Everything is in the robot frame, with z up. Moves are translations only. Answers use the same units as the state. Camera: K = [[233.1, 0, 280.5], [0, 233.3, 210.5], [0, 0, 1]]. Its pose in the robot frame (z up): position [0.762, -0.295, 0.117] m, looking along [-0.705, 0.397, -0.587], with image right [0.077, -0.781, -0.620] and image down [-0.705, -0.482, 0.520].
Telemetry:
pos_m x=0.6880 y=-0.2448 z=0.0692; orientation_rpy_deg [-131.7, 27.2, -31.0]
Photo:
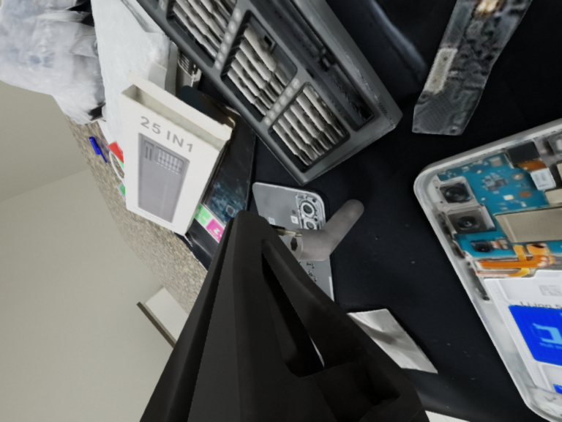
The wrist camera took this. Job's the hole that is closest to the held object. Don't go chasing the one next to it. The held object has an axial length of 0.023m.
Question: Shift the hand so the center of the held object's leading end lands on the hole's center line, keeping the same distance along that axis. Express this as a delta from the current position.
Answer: x=-0.0090 y=0.0033 z=0.0008
